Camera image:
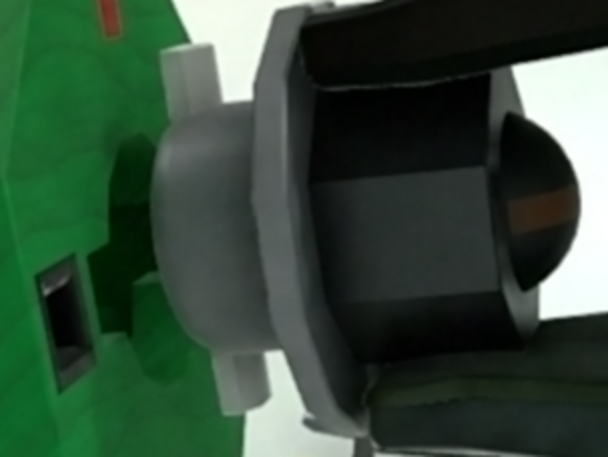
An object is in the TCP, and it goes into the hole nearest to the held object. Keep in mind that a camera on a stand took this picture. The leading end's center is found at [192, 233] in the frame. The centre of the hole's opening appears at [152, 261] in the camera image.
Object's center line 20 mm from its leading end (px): [392, 214]
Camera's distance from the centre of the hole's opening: 17.5 cm
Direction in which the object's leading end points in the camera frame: [-0.98, 0.06, 0.19]
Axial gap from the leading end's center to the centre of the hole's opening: 0.006 m
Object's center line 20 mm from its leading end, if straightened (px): [395, 212]
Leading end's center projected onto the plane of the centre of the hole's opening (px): [134, 239]

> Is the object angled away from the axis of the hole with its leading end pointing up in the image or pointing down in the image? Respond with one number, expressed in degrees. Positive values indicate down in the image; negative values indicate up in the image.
0

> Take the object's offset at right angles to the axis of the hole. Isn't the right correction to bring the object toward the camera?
No

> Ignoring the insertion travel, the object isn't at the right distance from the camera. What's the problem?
It's too close to the camera.

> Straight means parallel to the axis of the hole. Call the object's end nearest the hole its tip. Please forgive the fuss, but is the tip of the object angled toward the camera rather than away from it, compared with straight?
No

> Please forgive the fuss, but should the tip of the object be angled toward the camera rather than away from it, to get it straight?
Yes
